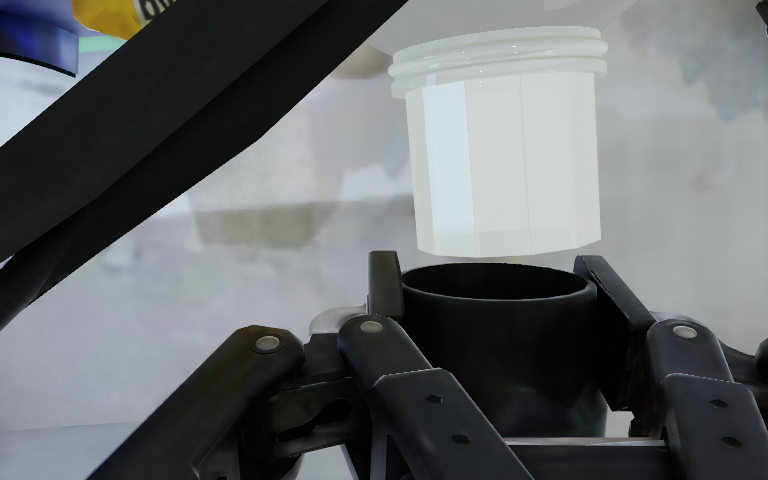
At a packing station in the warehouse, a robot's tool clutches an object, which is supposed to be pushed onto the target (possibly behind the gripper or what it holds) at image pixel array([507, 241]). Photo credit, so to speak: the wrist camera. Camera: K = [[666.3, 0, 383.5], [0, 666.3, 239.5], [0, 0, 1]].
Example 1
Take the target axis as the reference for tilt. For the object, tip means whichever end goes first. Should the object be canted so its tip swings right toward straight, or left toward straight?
Left

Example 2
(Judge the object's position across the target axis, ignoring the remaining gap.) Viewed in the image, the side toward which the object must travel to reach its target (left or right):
Right

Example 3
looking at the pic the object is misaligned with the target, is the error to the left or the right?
to the left

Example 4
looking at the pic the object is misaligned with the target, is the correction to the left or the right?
to the right
